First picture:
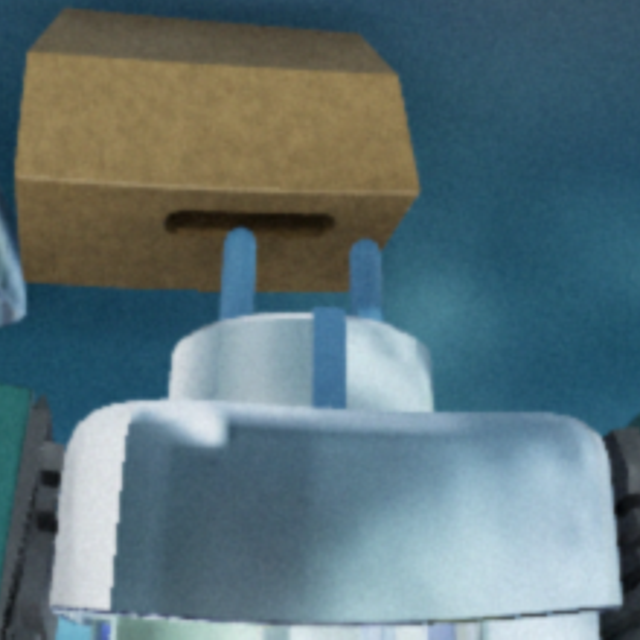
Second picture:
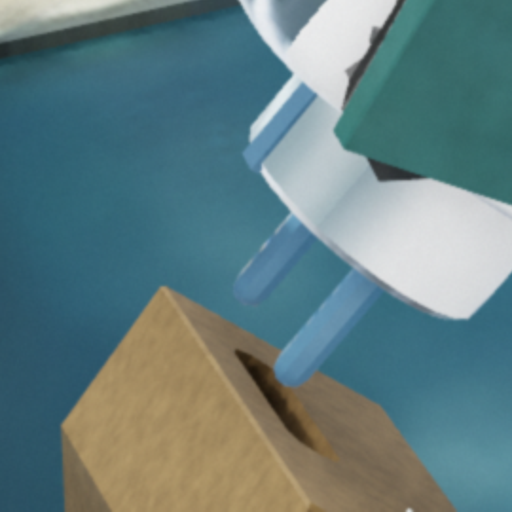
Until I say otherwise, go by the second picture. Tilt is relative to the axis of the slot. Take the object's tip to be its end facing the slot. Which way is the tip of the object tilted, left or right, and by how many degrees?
Left, 4 degrees
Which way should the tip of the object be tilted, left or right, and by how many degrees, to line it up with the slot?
Right, 4 degrees
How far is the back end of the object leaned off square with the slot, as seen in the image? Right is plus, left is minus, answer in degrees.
4°
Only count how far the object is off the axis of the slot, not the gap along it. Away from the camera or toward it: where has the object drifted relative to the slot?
Away from it
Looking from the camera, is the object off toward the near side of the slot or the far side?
Far side
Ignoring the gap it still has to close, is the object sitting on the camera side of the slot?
No
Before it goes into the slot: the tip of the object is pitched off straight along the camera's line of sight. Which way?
Away from the lens
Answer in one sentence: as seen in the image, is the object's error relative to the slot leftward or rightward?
Its error is leftward.
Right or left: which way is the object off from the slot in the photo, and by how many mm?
Left, 7.2 mm
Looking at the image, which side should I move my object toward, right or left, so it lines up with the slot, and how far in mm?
Right, 7.2 mm
